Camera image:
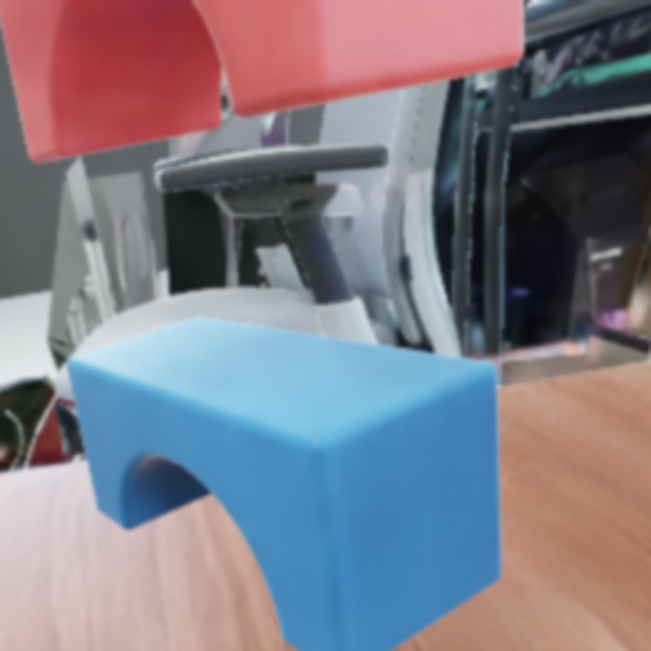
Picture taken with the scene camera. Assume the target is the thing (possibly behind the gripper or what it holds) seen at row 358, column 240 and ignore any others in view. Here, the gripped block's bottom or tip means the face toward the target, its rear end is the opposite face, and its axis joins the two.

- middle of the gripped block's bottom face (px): (227, 124)
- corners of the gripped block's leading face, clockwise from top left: (28, 165), (318, 102), (529, 63), (184, 135)
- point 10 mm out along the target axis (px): (231, 289)
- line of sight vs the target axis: 73.6 deg
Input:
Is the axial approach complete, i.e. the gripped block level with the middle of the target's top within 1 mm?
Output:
no
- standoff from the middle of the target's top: 31.0 mm
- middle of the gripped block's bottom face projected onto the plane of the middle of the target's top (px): (257, 358)
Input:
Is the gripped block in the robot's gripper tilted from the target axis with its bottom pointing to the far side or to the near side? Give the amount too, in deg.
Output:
0.6 deg to the far side
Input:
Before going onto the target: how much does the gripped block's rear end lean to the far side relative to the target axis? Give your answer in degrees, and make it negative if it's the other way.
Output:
-0.6
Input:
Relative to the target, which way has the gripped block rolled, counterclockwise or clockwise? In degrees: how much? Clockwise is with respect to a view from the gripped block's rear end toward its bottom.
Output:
1.1 deg counterclockwise
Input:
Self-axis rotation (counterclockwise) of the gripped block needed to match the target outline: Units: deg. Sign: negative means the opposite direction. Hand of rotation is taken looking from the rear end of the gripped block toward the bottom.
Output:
-1.1
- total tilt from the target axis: 0.7 deg
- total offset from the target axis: 2.6 mm
